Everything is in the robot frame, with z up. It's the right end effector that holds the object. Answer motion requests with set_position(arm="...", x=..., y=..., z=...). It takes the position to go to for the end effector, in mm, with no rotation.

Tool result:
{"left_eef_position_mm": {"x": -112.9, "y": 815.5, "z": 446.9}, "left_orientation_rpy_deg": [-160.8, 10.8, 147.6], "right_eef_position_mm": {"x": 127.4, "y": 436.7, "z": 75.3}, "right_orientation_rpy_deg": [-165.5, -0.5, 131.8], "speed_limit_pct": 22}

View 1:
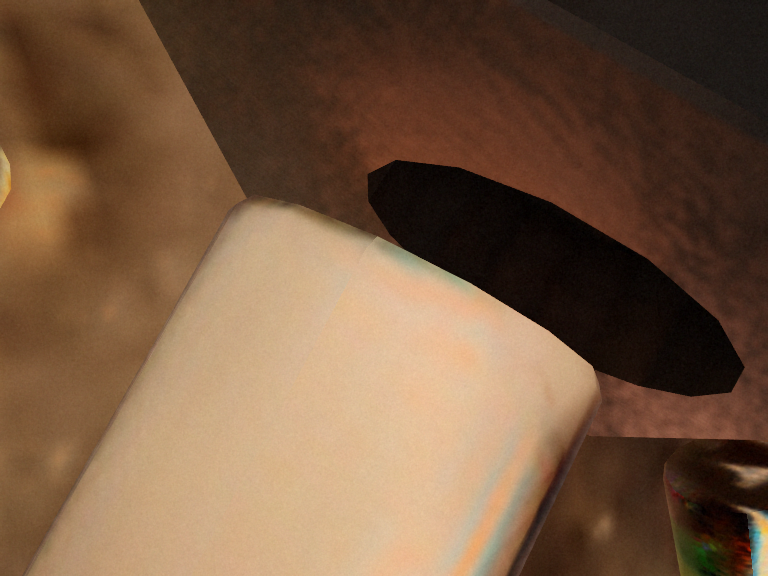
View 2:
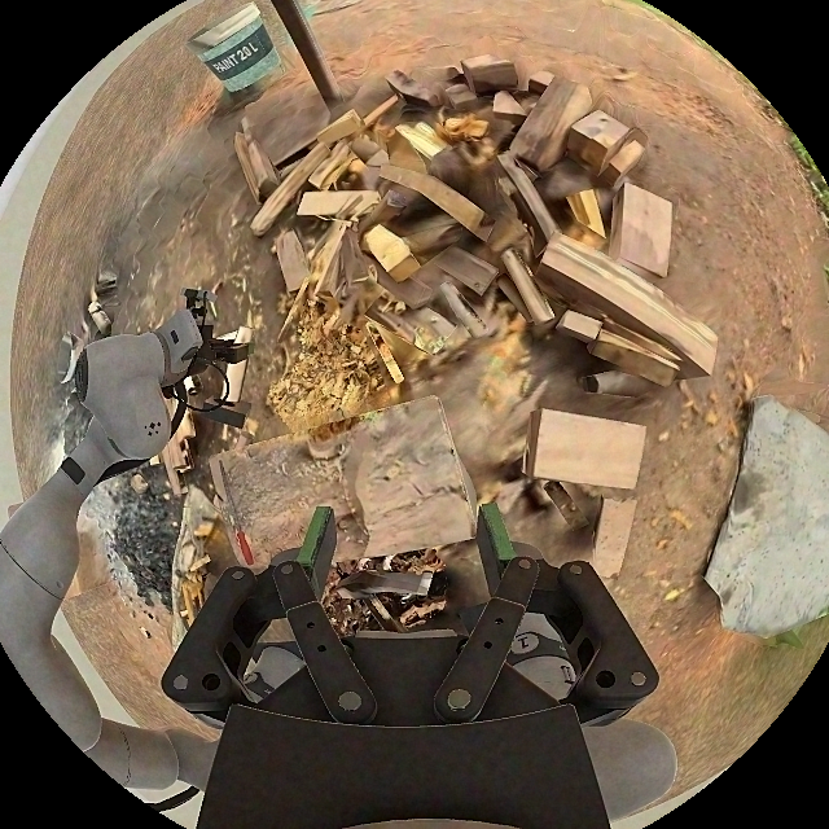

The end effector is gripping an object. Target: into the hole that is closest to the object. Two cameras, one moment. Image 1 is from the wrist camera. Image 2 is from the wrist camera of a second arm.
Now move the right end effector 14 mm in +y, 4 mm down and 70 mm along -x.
set_position(arm="right", x=57.4, y=450.7, z=71.3)
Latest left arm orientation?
[-160.8, 10.8, 147.6]
